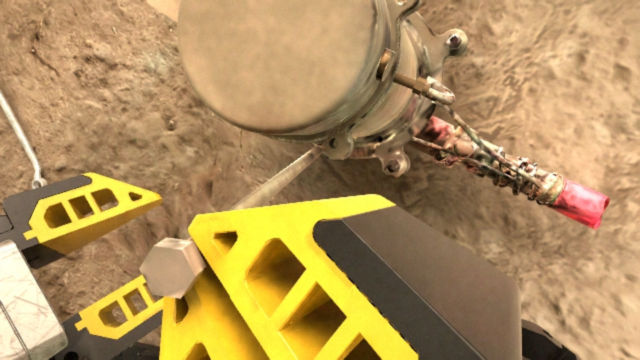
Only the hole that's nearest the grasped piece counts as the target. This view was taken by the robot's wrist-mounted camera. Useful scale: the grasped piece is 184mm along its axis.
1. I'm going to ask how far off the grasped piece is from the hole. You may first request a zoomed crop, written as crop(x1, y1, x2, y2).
crop(260, 100, 360, 200)
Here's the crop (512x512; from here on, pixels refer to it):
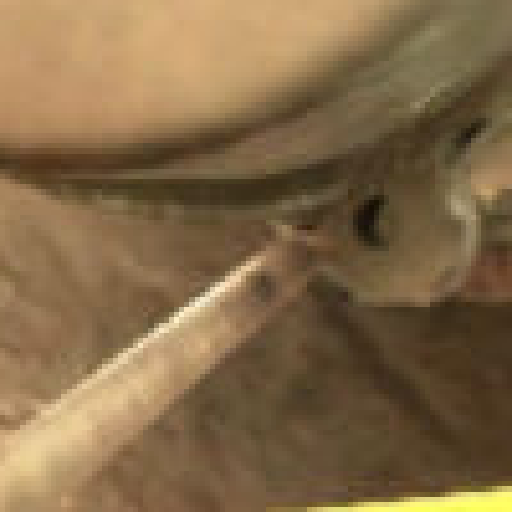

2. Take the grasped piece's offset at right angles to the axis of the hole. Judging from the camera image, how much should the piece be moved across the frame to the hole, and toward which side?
6.9 mm toward the right

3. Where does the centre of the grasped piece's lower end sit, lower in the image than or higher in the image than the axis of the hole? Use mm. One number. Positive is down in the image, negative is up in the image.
2.6

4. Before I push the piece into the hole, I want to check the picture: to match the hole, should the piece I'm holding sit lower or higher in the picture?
higher

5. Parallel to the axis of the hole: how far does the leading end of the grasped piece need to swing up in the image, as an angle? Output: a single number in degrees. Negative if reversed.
-5

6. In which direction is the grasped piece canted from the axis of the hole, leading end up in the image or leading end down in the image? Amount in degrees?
up, 5°
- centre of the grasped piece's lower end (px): (309, 248)
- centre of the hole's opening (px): (380, 223)
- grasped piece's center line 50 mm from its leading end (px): (225, 316)
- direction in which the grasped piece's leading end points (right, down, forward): [0.15, -0.19, 0.97]
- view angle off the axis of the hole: 14°

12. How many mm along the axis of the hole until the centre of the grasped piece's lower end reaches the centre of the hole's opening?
Can't tell exactly when looking along the axis: probably 0 to 23 mm. A look from the side would help.
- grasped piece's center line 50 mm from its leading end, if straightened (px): (157, 267)
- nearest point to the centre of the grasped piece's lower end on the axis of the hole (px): (371, 224)
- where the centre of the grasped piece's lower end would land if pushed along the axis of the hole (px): (319, 247)
